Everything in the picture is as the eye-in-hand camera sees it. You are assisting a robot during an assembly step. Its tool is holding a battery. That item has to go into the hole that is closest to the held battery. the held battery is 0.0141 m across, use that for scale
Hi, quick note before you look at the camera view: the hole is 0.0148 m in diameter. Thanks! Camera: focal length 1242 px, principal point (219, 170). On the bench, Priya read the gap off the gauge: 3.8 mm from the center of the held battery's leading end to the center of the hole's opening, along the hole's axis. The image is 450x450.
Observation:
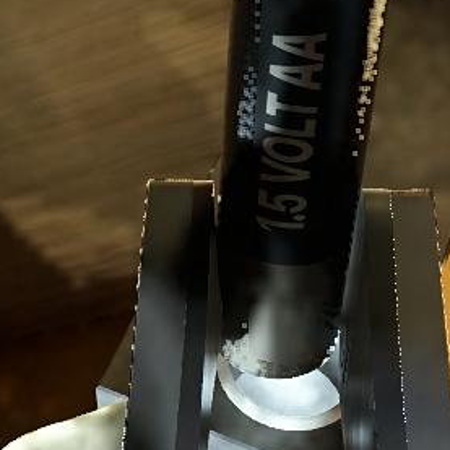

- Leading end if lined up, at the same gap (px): (295, 342)
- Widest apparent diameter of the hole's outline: 130 px
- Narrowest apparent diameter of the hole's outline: 114 px
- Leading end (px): (272, 342)
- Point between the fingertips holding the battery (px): (283, 240)
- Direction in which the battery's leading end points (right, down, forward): [-0.05, 0.78, 0.63]
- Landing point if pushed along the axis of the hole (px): (270, 358)
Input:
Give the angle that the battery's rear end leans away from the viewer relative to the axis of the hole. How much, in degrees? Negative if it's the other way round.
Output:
15
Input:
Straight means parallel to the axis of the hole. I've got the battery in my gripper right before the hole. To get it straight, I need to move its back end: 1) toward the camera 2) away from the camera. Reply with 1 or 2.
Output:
1
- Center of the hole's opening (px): (293, 358)
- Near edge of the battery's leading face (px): (265, 387)
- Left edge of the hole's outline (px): (229, 348)
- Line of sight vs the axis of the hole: 28°
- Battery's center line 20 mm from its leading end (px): (287, 206)
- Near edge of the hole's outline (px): (285, 417)
